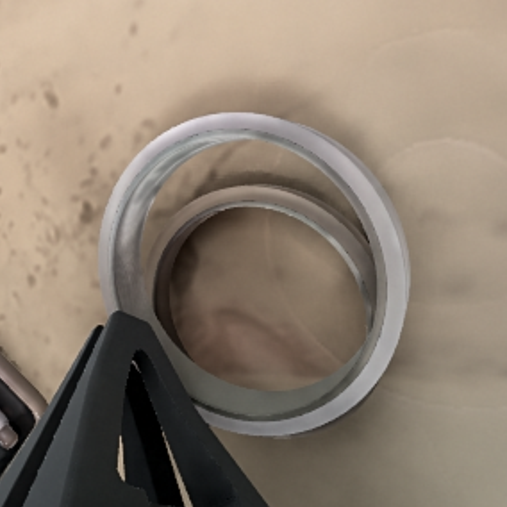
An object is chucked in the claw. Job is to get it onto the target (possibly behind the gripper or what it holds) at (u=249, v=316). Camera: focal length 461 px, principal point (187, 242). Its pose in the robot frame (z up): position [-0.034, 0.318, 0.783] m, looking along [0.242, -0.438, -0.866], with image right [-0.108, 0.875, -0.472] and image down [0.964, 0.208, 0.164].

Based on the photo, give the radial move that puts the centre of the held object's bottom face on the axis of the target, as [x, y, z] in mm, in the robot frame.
[17.6, 1.2, 0.0]

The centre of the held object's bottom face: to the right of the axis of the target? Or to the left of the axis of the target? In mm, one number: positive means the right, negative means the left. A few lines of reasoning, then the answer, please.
Leading end at (247, 269), target at (249, 316)
Gap along the axis ≈ 5.8 mm
Pushed straight on, it lands at (253, 265)
Its miss has a component of 2.6 px to the right
Scale that way ≈ 2.9 px/mm
Offset = 2.6 / 2.9 = 0.9 mm
Final answer: 0.9

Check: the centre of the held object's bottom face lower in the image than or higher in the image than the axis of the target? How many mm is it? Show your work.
Leading end at (247, 269), target at (249, 316)
Gap along the axis ≈ 5.8 mm
Pushed straight on, it lands at (253, 265)
Its miss has a component of 51.4 px toward the top of the picture
Scale that way ≈ 2.92 px/mm
Offset = 51.4 / 2.92 = 17.6 mm
Final answer: higher, 17.6 mm

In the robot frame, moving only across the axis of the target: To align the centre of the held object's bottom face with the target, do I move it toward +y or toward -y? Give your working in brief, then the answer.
Move to the right ≈ -0.9 mm, along [-0.12, 0.99, 0.00]
Move toward the bottom of the picture ≈ 17.6 mm, along [0.99, 0.12, 0.00]
y: -0.9 × 0.99 + 17.6 × 0.12 = 1.2 mm
Final answer: +y

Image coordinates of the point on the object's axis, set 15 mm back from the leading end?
(228, 279)

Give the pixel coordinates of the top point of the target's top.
(253, 185)

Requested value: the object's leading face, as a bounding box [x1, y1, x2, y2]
[126, 117, 409, 409]

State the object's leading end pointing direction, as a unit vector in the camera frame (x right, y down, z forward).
[0.48, -0.15, 0.87]
